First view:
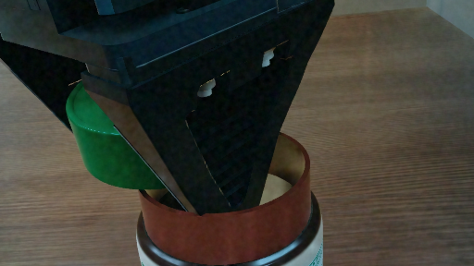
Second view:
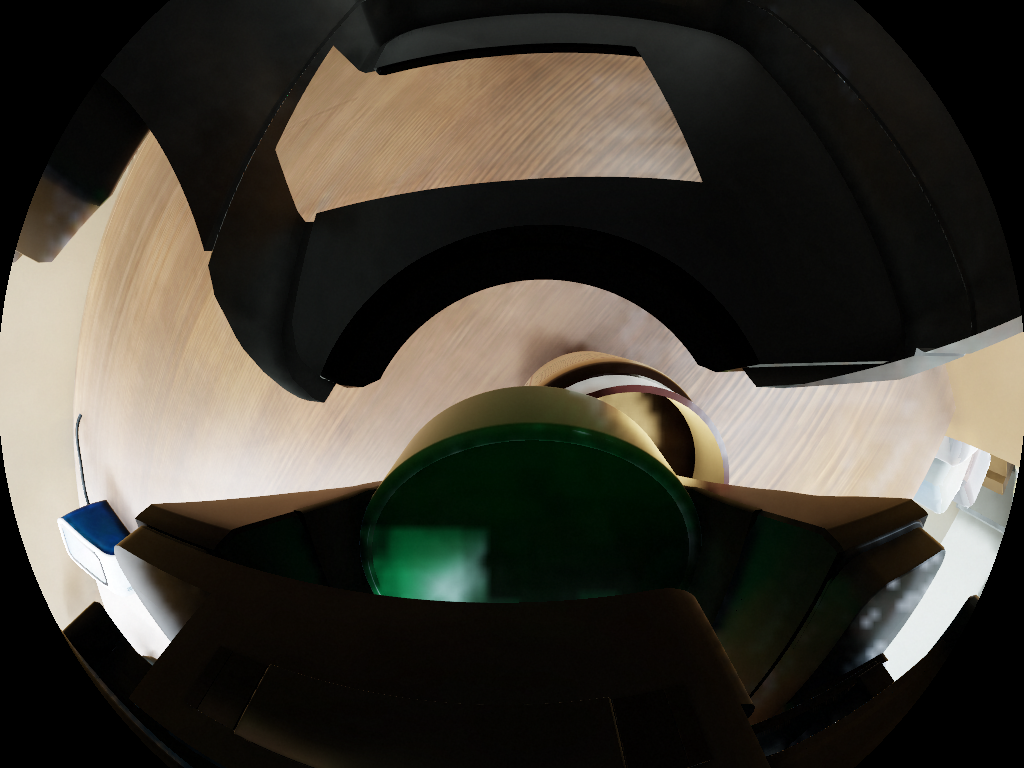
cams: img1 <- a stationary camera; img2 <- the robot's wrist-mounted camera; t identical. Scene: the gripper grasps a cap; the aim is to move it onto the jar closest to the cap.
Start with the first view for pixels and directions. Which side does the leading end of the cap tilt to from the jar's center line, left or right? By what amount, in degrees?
4° right
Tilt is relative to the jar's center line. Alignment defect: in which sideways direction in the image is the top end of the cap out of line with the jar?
Left
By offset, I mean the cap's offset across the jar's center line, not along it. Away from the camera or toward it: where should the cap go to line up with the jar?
Toward it
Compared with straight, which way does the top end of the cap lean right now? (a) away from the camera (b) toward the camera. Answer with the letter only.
b
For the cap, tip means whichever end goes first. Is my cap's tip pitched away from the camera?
Yes.
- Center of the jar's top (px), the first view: x=222, y=163
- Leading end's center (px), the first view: x=174, y=131
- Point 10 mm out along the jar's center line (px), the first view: x=220, y=138
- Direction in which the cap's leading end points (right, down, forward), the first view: [0.14, 0.84, 0.53]
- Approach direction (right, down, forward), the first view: [0.08, 0.88, 0.46]
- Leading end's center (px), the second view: x=530, y=525
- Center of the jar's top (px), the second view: x=625, y=502
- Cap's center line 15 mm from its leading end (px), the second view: x=530, y=569
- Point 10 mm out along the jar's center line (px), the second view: x=634, y=522
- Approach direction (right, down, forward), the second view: [0.07, -0.15, 0.99]
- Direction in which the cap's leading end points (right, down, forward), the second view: [0.05, -0.24, 0.97]
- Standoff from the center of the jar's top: 6 mm
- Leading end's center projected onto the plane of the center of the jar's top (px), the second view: x=531, y=513
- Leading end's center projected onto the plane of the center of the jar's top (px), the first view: x=176, y=145
